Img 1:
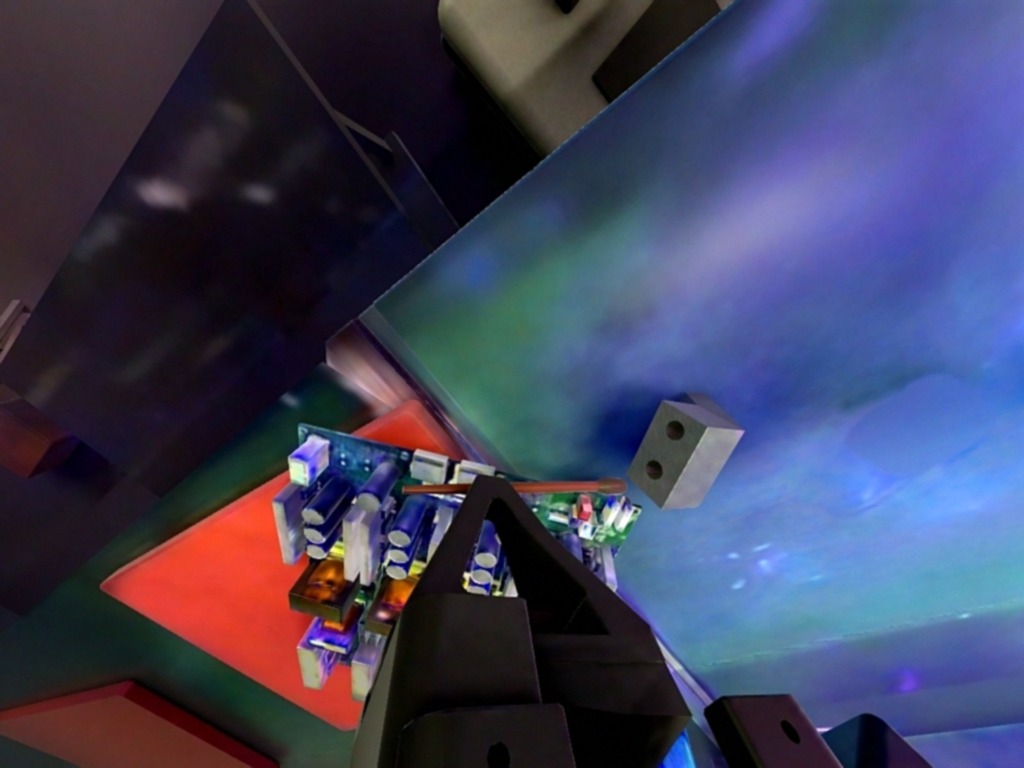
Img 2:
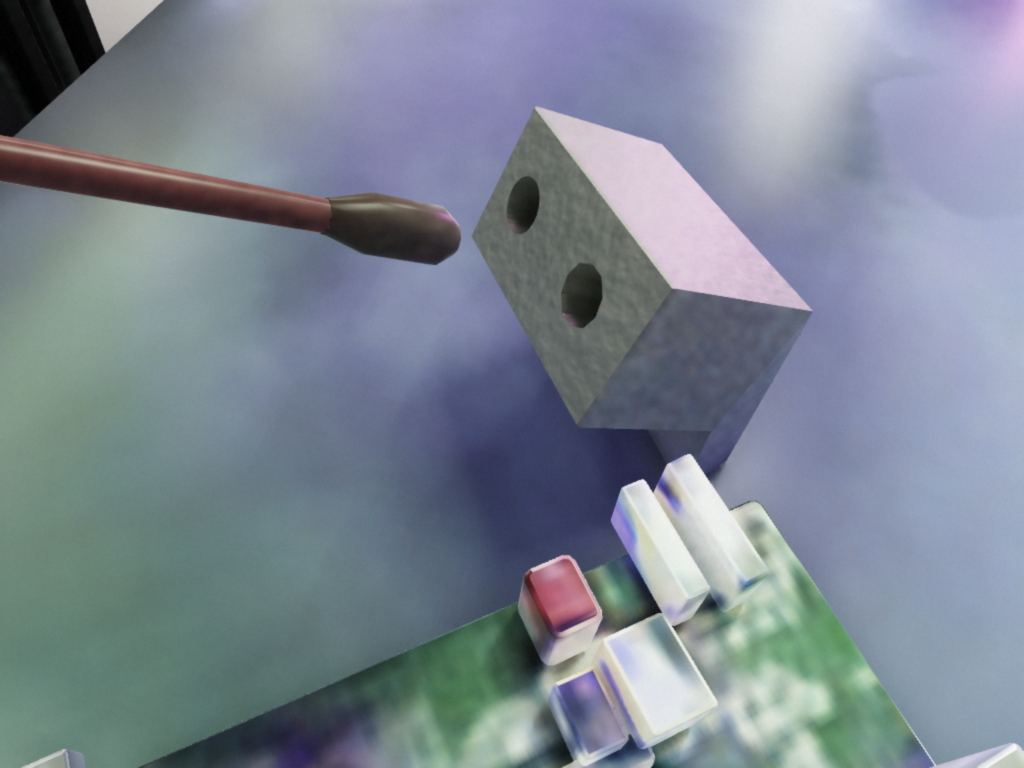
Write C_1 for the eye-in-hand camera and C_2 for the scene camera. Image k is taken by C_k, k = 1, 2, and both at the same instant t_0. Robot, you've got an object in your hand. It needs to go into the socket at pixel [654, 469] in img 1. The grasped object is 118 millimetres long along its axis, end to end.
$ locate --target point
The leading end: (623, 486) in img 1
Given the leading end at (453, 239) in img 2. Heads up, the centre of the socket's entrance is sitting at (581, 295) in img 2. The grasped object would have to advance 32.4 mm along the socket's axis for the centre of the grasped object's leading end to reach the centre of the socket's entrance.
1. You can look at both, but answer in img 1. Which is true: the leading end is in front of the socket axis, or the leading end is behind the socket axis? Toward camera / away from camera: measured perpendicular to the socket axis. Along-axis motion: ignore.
in front
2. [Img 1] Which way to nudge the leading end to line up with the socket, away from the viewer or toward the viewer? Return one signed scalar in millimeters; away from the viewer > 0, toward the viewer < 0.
+4.8
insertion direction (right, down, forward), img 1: [0.89, 0.12, 0.45]
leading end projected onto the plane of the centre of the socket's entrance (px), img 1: (663, 485)
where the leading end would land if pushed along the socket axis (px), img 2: (616, 267)
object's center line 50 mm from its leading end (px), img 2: (75, 172)
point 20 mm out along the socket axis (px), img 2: (488, 281)
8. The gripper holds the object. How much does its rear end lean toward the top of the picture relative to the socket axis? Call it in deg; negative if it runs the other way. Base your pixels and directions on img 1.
0
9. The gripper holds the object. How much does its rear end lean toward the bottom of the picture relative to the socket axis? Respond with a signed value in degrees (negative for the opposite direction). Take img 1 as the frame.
0
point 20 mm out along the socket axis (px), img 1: (631, 469)
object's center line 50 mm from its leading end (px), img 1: (548, 487)
